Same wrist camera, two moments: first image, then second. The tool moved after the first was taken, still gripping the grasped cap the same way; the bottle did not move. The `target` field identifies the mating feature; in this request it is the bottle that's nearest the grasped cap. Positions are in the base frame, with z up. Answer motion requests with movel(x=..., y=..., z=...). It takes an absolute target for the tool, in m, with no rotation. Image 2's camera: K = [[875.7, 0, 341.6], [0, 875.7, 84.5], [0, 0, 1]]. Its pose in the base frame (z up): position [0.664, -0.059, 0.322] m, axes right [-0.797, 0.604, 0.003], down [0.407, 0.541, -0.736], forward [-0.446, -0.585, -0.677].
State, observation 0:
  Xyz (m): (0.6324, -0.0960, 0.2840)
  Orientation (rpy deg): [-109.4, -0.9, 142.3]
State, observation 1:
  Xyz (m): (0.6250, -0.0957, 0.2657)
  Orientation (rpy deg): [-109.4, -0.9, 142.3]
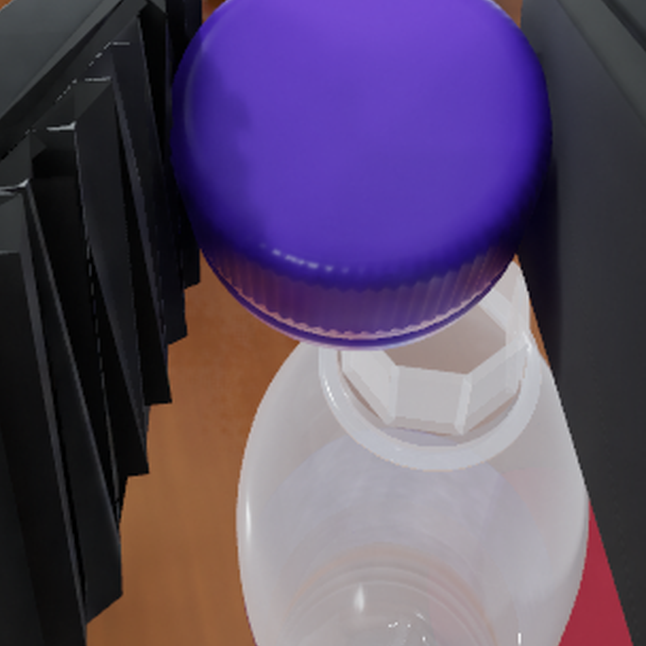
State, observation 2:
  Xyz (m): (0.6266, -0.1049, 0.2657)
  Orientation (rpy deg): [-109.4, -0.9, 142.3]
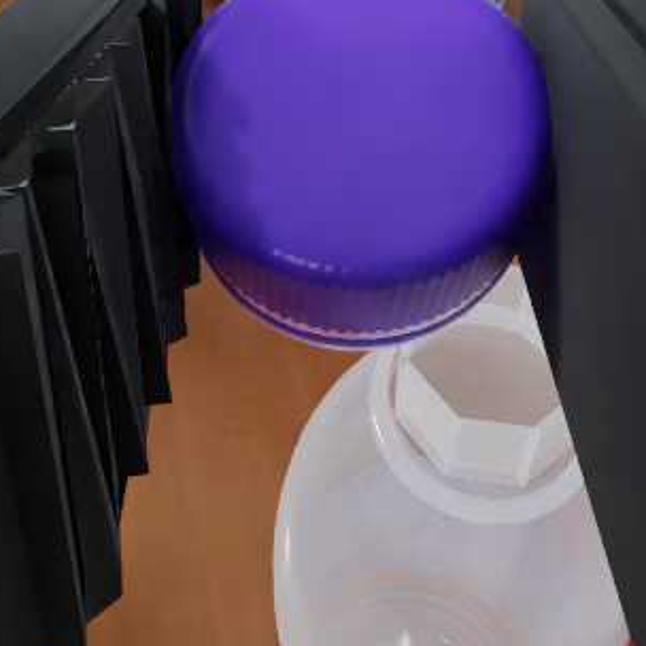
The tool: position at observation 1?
(0.6250, -0.0957, 0.2657)
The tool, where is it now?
(0.6266, -0.1049, 0.2657)
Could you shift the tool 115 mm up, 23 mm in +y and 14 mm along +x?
movel(x=0.6406, y=-0.0819, z=0.3807)
